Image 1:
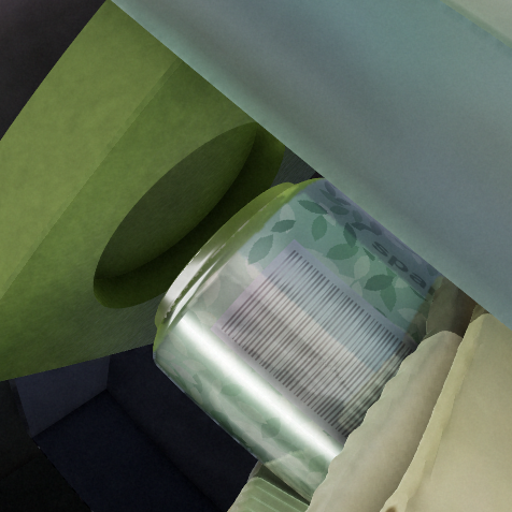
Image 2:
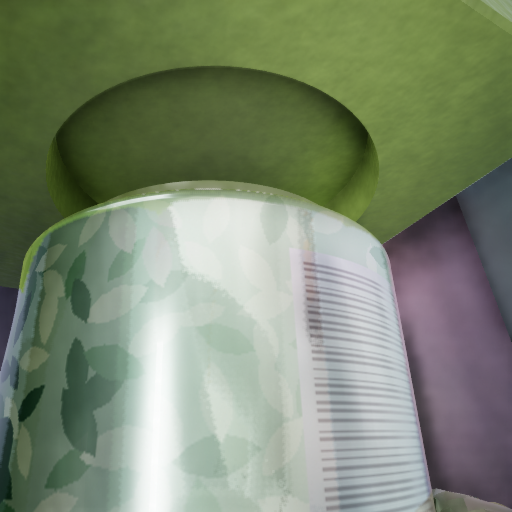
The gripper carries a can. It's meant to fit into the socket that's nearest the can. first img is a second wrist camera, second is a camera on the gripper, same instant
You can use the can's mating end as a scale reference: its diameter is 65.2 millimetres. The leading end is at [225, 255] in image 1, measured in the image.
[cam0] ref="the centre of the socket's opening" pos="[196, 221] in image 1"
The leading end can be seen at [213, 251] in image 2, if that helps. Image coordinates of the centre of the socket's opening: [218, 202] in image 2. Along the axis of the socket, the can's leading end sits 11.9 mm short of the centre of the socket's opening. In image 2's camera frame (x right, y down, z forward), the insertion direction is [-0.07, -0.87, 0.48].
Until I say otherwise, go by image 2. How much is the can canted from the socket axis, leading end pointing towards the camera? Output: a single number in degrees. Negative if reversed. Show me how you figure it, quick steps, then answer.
If it were straight, the can would be seen about 60° from end-on
It's seen about 65° from end-on
Its back end leans 65 - 60 = 5° further from the camera, so its leading end points nearer to the camera
=> +5

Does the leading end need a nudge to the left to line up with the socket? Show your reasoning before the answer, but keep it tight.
Leading end at [213, 251], socket at [218, 202]
Gap along the axis ≈ 11.9 mm
Pushed straight in, it lands at [212, 202]
Its miss has a component of 5.9 px to the left
Scale that way ≈ 4.72 px/mm
Offset = 5.9 / 4.72 = 1.3 mm
=> No

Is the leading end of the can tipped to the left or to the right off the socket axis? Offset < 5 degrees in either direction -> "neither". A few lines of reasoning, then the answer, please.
Leading end at [213, 251]
30 mm back along its center line: [213, 410]
If it were straight, that would be at [217, 408]
The difference has a component of 4.1 px to the left
At about 5.99 px/mm, that's 4.1 / 5.99 = 0.7 mm
Its back end leans asin(0.7 / 30) = 1° that way, so its leading end points to the right
=> neither
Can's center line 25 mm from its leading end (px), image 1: [297, 320]
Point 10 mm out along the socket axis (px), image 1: [222, 247]
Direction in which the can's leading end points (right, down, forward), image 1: [-0.74, -0.61, 0.27]
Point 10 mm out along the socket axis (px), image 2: [219, 243]
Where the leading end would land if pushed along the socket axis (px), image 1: [194, 225]
